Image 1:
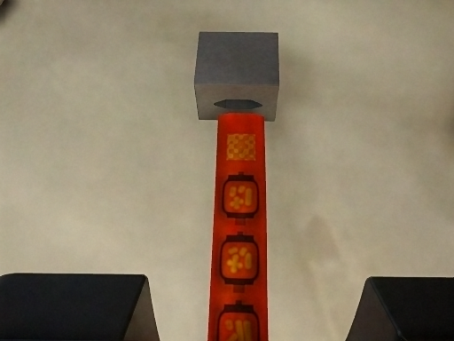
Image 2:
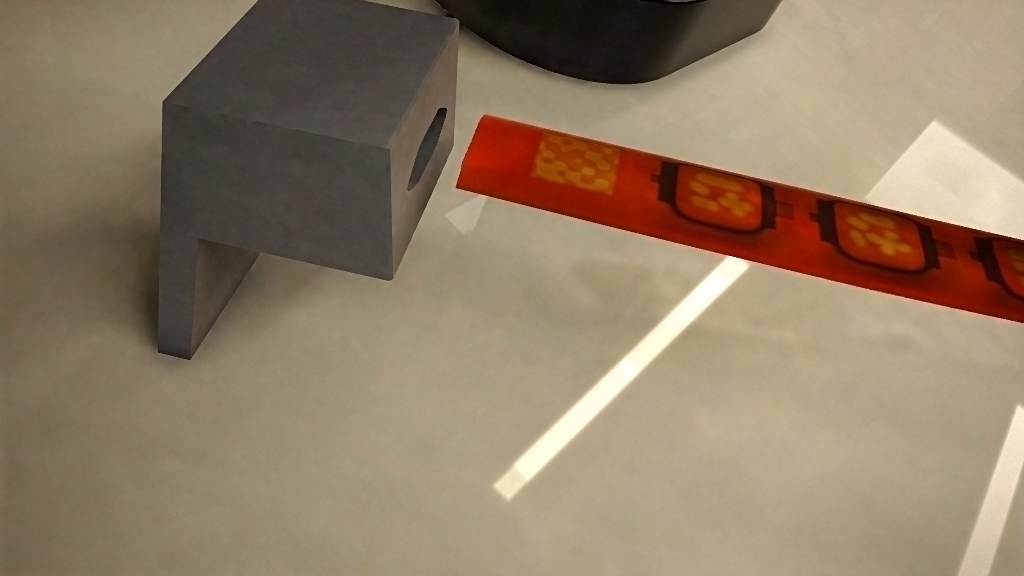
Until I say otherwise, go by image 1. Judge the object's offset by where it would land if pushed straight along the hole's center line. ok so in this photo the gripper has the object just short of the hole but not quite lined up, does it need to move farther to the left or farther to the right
farther to the left
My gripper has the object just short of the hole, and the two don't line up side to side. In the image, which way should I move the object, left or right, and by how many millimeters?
Left, 1.6 mm
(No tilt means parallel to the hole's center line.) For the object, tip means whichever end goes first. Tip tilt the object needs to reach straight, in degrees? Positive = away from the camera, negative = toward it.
+3°
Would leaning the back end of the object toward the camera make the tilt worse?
No
